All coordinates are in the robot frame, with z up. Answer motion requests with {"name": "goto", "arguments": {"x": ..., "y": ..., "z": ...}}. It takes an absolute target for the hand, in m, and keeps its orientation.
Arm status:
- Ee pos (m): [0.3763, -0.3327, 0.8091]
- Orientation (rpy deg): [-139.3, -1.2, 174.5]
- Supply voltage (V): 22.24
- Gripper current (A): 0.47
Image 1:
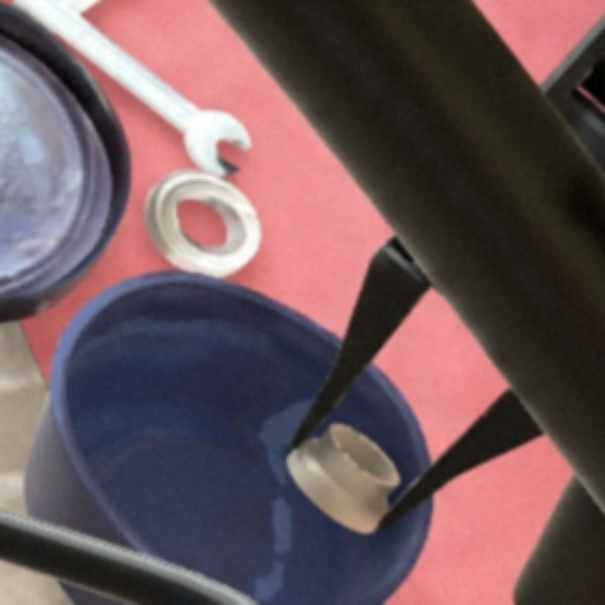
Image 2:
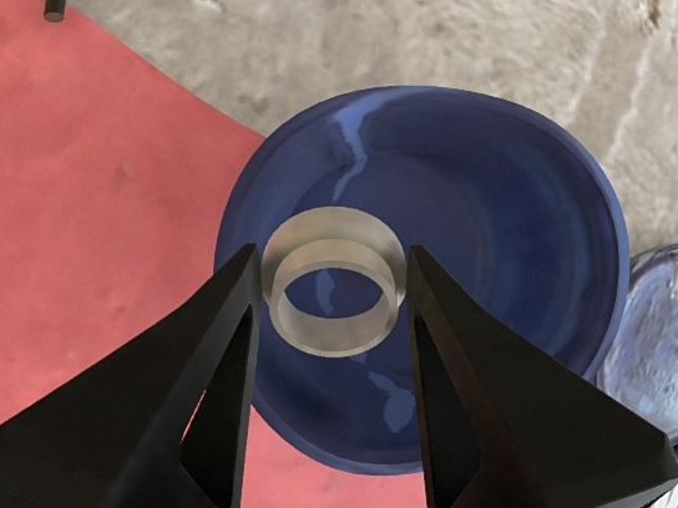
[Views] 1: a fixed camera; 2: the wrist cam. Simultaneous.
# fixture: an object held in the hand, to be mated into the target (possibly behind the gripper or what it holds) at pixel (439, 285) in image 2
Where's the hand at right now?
[0.3763, -0.3327, 0.8091]
